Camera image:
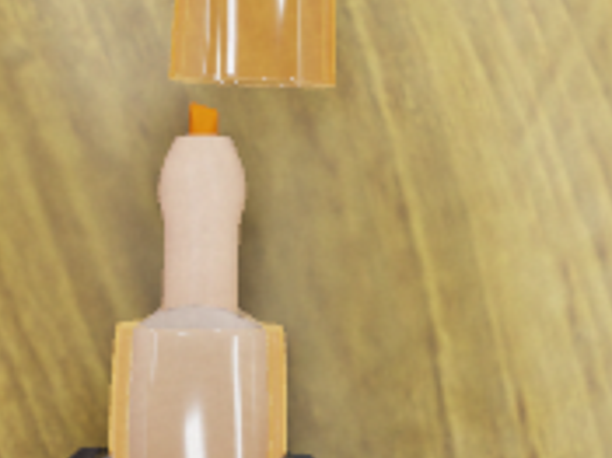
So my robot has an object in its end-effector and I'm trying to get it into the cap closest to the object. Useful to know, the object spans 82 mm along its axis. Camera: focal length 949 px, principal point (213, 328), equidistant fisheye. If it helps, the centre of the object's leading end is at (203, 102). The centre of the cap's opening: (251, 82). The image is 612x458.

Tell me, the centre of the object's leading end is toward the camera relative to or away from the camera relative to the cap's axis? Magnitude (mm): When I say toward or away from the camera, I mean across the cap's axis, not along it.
Can't tell exactly from this view: somewhere between 20 mm toward and 8 mm away. A closer look or another angle would help.
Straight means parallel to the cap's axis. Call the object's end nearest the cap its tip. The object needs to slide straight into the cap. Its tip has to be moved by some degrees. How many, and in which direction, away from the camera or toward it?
5 degrees, toward the camera.
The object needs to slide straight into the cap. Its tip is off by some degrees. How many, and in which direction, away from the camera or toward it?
5 degrees, away from the camera.
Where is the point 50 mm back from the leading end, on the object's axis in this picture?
(198, 433)
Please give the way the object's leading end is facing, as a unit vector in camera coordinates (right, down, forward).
[0.02, -1.00, -0.09]
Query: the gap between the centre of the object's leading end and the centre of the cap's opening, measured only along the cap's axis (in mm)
3 mm
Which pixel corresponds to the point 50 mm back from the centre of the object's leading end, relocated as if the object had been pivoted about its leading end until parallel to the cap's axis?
(192, 425)
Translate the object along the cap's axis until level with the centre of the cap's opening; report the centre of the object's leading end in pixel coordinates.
(204, 80)
